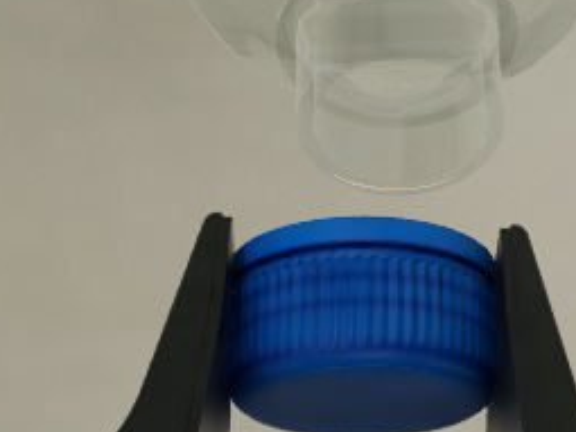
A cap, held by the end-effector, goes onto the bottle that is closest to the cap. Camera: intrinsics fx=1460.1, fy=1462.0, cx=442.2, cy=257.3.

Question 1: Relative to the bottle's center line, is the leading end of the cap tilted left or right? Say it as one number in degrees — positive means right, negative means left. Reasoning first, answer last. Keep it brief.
Leading end at [362, 271]
10 mm back along its center line: [363, 350]
If it were straight, that would be at [363, 337]
The difference has a component of 1.4 px left
At about 8.64 px/mm, that's 1.4 / 8.64 = 0.2 mm
Its tail end leans asin(0.2 / 10) = 1° that way, so its leading end points right
=> +1
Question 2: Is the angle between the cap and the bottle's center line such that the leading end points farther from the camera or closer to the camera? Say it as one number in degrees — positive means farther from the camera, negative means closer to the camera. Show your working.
Leading end at [362, 271]
10 mm back along its center line: [363, 350]
If it were straight, that would be at [363, 337]
The difference has a component of 15.6 px farther from the camera
At about 5.21 px/mm, that's 15.6 / 5.21 = 3.0 mm
Its tail end leans asin(3.0 / 10) = 17° that way, so its leading end points closer to the camera
=> -17
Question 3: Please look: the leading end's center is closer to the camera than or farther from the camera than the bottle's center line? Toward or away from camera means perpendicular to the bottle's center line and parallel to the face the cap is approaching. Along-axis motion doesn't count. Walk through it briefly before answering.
Leading end at [362, 271], bottle at [400, 125]
Gap along the axis ≈ 20.8 mm
Pushed straight on, it lands at [360, 146]
Its miss has a component of 19.7 px farther from the camera
Scale that way ≈ 5.57 px/mm
Offset = 19.7 / 5.57 = 3.5 mm
=> farther
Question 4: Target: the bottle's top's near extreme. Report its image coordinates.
[399, 45]
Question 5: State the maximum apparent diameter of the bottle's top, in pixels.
209 px
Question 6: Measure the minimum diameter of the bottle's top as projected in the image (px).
150 px
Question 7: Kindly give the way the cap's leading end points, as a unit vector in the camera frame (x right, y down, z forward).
[-0.03, -0.92, 0.39]
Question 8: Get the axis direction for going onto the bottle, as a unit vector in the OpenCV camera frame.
[-0.05, -0.76, 0.65]
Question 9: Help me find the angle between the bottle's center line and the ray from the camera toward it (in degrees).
45°
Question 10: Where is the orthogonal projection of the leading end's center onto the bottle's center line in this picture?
[406, 250]
